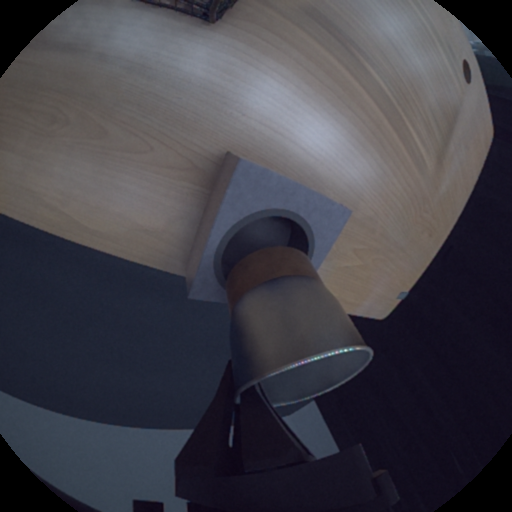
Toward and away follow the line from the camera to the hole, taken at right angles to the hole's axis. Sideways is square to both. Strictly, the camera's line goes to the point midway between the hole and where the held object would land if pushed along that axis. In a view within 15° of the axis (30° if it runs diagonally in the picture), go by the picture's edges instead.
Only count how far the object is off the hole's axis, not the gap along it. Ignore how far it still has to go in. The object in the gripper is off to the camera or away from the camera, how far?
Away from the camera, 11.6 mm.
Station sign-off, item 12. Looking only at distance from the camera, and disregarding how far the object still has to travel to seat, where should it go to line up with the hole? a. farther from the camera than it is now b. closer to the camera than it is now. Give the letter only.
b
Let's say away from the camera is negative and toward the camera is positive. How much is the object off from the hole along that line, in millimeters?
-11.6 mm
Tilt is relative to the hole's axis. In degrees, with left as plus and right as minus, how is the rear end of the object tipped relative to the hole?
+7°
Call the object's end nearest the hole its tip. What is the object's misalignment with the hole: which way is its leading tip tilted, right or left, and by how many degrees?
Right, 7 degrees
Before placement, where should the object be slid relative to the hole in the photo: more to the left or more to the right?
It should be slid more to the right.
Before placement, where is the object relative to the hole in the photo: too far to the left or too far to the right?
It's too far to the left.
